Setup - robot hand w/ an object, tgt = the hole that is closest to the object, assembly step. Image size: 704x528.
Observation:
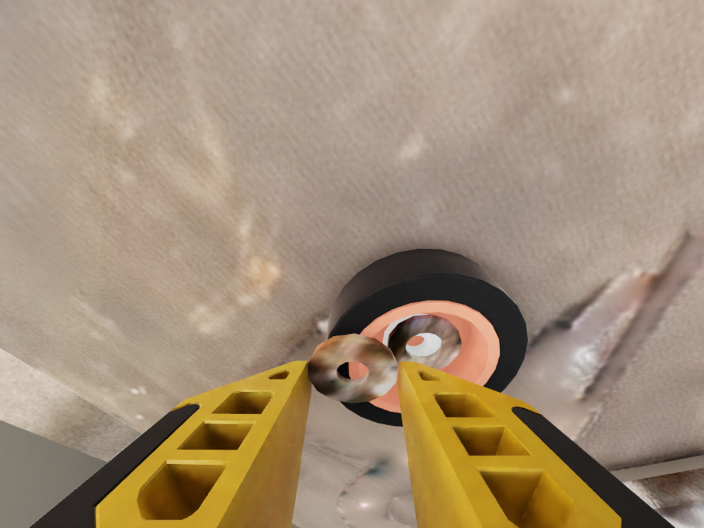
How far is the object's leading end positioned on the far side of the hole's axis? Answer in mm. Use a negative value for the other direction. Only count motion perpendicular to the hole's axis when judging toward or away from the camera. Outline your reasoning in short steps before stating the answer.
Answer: Leading end at (352, 367), hole at (422, 365)
Gap along the axis ≈ 2.3 mm
Pushed straight in, it lands at (352, 362)
Its miss has a component of 8.8 px closer to the camera
Scale that way ≈ 2.12 px/mm
Offset = 8.8 / 2.12 = 4.2 mm
=> -4.2
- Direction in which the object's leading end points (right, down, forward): [0.01, -0.44, 0.90]
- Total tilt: 1 degree
